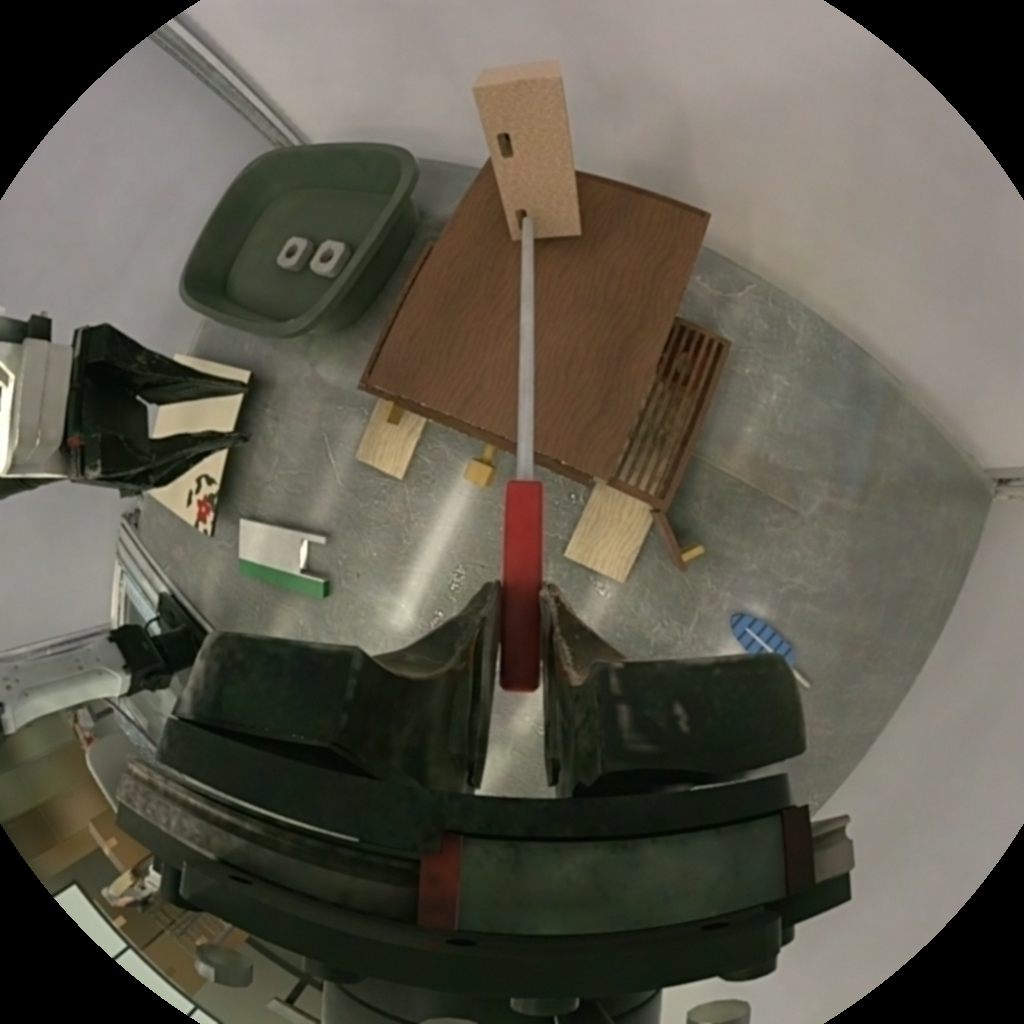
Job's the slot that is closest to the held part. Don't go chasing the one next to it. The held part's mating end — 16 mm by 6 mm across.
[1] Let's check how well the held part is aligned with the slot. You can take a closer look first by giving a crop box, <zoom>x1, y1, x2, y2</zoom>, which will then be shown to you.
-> <zoom>480, 190, 590, 300</zoom>
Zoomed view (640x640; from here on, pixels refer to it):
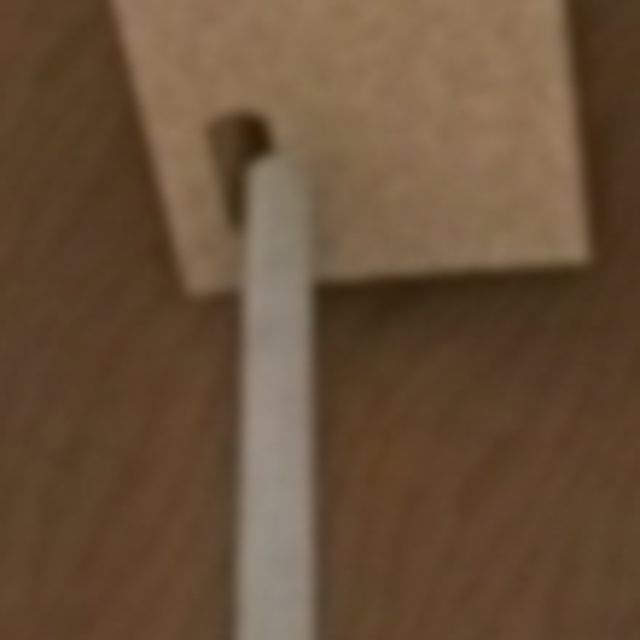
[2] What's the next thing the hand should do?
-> Roll the held part 9° counterclockwise, as seen from its rear end. Shift the held part 4 mm left and 2 mm away from the camera. Then slide it straight in.
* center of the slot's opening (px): [247, 174]
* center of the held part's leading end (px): [279, 215]
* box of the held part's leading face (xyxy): [249, 155, 308, 273]
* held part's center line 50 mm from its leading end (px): [277, 515]
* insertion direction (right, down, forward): [0.05, -0.95, 0.30]
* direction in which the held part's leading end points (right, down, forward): [0.03, -0.96, 0.27]
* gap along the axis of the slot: 12 mm
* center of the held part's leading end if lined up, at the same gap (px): [243, 231]
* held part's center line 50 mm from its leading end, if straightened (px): [262, 503]
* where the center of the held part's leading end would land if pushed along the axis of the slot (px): [282, 158]
